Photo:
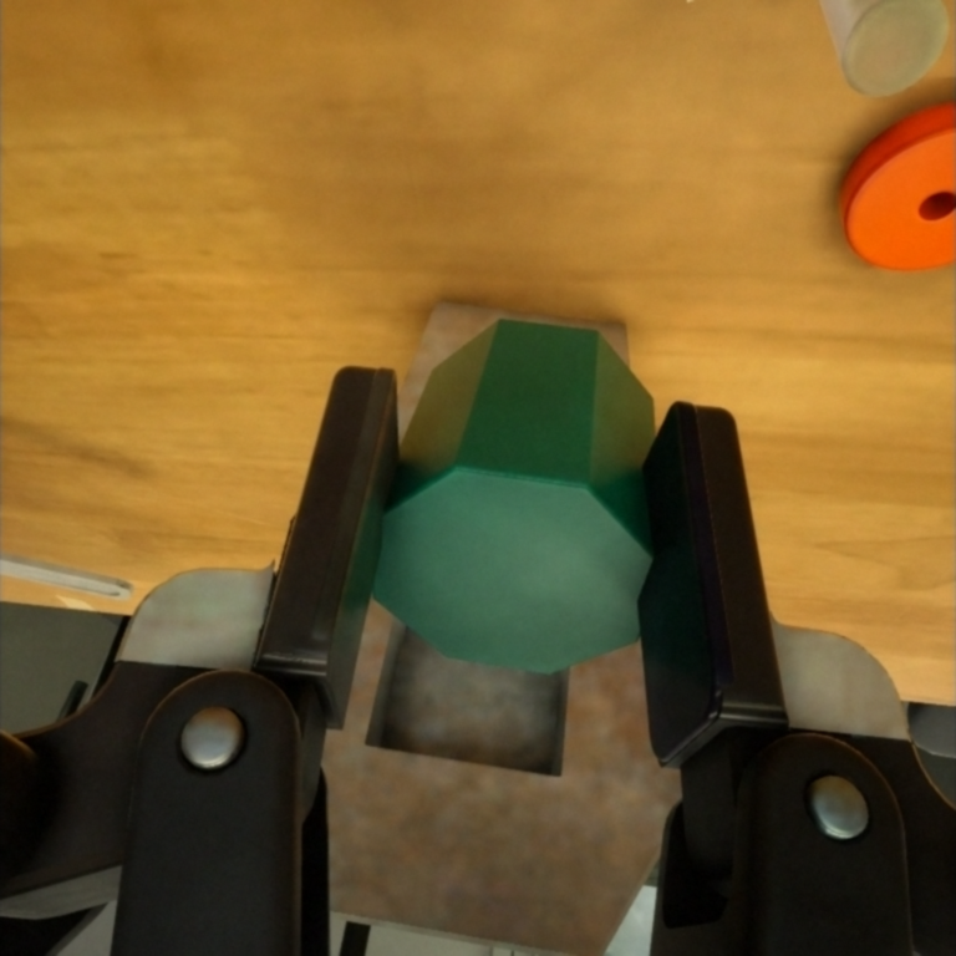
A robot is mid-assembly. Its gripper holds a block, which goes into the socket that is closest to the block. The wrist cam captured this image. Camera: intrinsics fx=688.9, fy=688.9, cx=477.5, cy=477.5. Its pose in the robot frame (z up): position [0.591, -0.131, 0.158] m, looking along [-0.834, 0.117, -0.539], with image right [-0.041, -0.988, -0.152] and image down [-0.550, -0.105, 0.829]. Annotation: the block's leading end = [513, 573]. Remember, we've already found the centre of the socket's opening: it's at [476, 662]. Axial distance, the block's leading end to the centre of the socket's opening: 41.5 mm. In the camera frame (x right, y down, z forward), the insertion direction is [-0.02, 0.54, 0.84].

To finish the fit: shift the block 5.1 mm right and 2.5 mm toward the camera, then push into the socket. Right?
Not yet. That move goes the wrong way. Swing the block's rear end 17° toward the camera, pivoting on its leading end. Shift the block 5.1 mm left and 2.5 mm toward the camera. Then push it straight in.
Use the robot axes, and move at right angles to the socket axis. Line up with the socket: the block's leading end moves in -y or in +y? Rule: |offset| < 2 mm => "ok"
+y
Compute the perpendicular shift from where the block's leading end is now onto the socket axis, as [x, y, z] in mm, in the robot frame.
[0.3, 5.0, 2.7]
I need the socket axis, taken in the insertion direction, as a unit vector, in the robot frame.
[-1.00, 0.06, 0.00]
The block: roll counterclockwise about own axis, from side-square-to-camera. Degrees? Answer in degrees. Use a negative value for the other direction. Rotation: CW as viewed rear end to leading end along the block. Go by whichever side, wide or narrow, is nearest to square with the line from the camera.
-2
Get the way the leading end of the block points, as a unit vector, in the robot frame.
[-0.95, 0.04, 0.29]
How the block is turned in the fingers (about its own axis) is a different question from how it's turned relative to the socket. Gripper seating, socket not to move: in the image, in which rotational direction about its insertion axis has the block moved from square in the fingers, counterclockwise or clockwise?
Clockwise
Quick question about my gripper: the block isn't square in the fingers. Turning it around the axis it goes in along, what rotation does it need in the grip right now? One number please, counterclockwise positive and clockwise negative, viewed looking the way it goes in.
6°
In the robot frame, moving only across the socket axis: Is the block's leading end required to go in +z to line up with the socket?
yes
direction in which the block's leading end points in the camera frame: [-0.05, 0.77, 0.64]
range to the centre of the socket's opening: 15.6 cm
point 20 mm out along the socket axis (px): [478, 629]
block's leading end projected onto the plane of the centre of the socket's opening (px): [501, 653]
